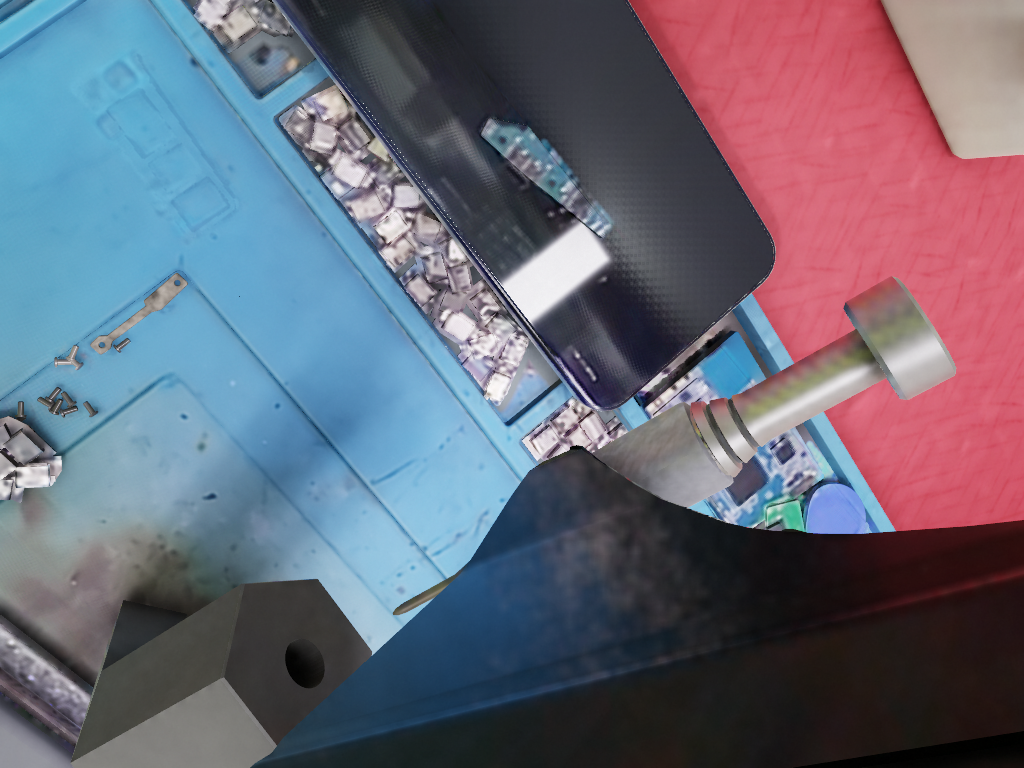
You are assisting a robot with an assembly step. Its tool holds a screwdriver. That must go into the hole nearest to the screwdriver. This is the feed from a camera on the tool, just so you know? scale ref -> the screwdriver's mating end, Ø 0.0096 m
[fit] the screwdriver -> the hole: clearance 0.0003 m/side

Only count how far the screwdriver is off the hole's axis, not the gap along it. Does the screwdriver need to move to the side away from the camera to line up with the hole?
No
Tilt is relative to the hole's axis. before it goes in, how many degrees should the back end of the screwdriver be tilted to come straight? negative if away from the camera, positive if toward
+5°
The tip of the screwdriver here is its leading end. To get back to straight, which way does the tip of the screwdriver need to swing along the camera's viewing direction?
Away from the camera
